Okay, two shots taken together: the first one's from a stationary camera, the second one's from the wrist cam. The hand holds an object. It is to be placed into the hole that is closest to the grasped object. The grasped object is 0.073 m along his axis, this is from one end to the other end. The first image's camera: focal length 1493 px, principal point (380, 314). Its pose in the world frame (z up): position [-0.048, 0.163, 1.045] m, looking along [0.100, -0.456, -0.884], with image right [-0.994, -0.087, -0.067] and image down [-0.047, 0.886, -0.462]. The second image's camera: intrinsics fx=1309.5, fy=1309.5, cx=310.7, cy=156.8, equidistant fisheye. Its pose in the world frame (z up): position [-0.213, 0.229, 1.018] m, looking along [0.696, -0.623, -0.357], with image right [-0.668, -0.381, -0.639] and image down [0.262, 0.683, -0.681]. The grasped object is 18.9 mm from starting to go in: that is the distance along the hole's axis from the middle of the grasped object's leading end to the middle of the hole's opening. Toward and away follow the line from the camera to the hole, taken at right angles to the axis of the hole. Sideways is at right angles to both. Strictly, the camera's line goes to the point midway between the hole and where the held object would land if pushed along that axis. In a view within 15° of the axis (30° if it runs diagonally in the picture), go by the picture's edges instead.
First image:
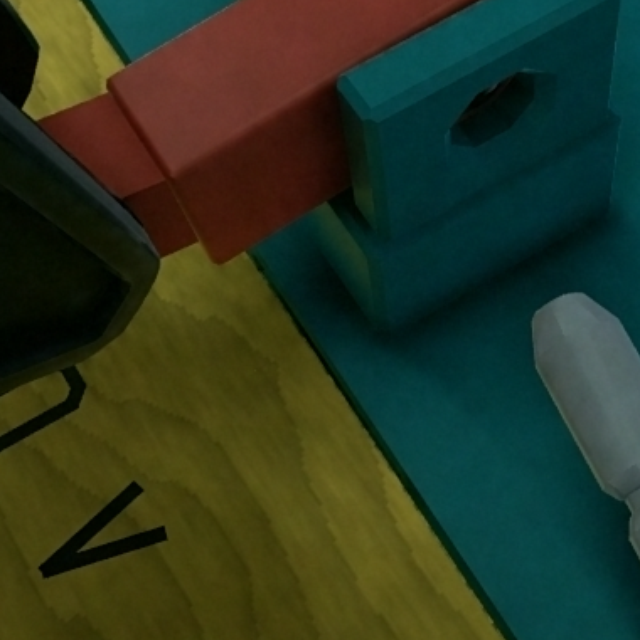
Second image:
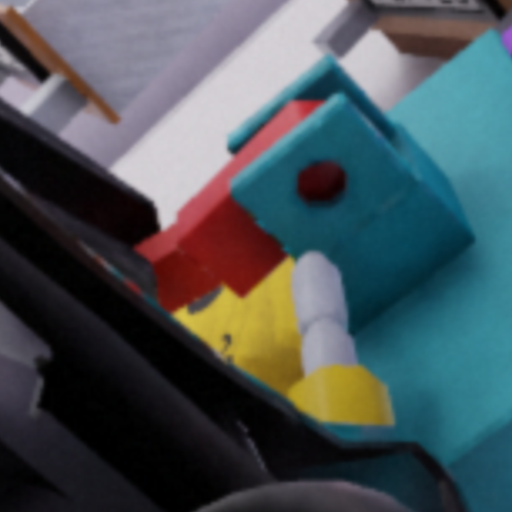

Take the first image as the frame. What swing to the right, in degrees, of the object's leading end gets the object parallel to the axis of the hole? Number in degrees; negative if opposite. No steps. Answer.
-7
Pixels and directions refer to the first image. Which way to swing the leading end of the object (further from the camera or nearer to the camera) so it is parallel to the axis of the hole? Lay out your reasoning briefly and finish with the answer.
If it were straight, the object would be seen about 68° from end-on
It's seen about 75° from end-on
Its back end leans 75 - 68 = 7° further from the camera, so its leading end points nearer to the camera
So: Further
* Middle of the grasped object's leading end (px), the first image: (555, 305)
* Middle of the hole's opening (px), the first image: (500, 118)
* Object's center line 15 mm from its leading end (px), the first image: (636, 450)
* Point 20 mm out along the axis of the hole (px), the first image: (620, 273)
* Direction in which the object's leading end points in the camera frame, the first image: [-0.43, -0.85, 0.31]
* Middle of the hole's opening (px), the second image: (323, 188)
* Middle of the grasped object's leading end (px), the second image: (312, 263)
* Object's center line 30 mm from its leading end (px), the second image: (332, 381)
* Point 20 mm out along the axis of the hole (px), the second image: (333, 238)
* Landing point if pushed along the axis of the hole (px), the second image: (304, 214)
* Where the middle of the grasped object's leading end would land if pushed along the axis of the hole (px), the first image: (446, 158)
